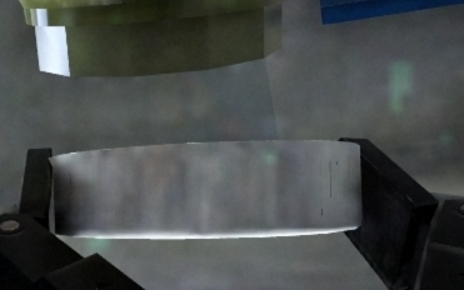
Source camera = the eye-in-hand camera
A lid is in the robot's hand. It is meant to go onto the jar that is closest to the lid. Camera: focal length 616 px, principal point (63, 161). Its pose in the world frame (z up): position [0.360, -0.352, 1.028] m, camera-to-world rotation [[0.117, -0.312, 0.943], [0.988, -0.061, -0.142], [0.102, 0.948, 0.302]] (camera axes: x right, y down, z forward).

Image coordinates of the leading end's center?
(195, 154)

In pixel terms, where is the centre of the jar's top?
(155, 55)

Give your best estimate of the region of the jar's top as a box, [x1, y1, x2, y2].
[40, 38, 279, 79]

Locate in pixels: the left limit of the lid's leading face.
(49, 160)

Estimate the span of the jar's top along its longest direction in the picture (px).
239

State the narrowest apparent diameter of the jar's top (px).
36

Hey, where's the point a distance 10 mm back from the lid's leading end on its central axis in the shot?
(197, 193)

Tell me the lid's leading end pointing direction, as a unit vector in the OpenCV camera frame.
[-0.03, -1.00, 0.06]

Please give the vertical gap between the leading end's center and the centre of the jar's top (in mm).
21.2

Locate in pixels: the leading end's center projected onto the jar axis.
(159, 126)

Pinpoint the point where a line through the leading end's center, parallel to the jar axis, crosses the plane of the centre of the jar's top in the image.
(192, 71)

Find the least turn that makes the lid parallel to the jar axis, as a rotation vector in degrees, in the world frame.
[-1, 21, 0]

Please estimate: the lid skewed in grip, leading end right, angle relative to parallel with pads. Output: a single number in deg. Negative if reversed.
0

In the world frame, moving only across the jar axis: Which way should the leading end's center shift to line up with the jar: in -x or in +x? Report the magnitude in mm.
Can't tell exactly from this view: somewhere between 22.0 mm +x and 33.0 mm +x. A closer look or another angle would help.

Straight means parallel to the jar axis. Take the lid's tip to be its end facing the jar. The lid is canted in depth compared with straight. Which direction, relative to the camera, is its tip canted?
Away from the camera

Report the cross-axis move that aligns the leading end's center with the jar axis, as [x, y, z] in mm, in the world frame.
[29.1, -8.1, 0.0]

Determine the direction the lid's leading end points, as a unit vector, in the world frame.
[0.37, 0.02, -0.93]

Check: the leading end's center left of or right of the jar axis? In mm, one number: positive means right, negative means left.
9.3

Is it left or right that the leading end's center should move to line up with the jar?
left

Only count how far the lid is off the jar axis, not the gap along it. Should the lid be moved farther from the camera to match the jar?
Yes

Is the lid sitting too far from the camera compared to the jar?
No

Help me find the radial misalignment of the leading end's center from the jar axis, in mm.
30.2
